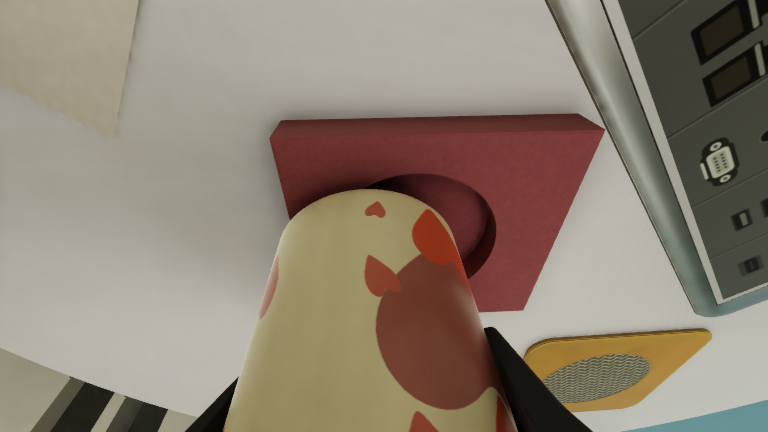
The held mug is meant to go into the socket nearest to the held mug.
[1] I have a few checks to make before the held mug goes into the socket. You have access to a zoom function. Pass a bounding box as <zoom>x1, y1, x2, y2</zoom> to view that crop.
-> <zoom>140, 12, 560, 432</zoom>
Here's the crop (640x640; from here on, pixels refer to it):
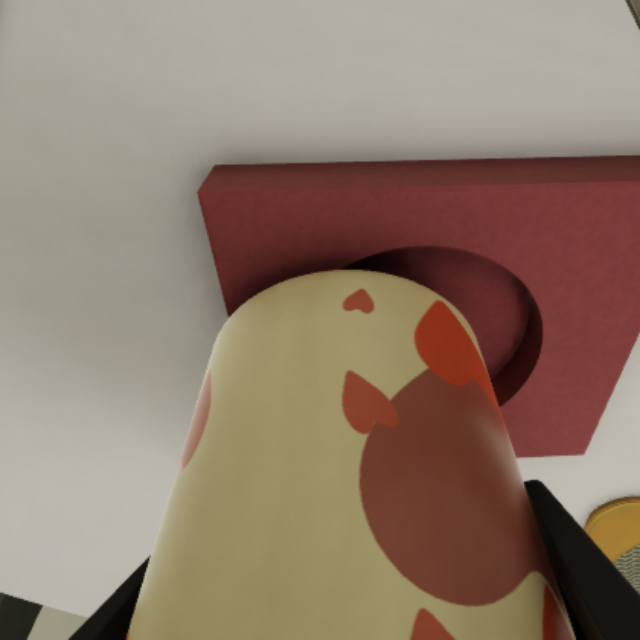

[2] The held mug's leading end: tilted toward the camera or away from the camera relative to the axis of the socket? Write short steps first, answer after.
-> If it were straight, the held mug would be seen about 44° from end-on
It's seen about 49° from end-on
Its back end leans 49 - 44 = 5° away from the camera, so its leading end points toward the camera
So: Toward

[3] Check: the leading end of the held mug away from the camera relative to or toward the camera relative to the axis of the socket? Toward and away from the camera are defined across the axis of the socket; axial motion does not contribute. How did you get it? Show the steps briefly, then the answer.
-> Leading end at x=347, y=368, socket at x=414, y=358
Gap along the axis ≈ 3.7 mm
Pushed straight in, it lands at x=347, y=360
Its miss has a component of 4.2 px toward the camera
Scale that way ≈ 2.3 px/mm
Offset = 4.2 / 2.3 = 1.8 mm
So: Toward

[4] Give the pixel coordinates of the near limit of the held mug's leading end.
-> x=330, y=267

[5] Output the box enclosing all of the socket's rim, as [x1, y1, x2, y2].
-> [285, 246, 543, 438]

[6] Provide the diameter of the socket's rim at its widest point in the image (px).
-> 259 px

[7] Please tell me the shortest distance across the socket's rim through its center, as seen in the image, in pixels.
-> 189 px

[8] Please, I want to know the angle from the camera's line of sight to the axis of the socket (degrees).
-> 44°

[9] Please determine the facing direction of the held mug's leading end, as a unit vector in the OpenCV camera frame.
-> [-0.05, -0.67, 0.74]

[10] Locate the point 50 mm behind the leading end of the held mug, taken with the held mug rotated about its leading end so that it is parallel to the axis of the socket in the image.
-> x=349, y=526
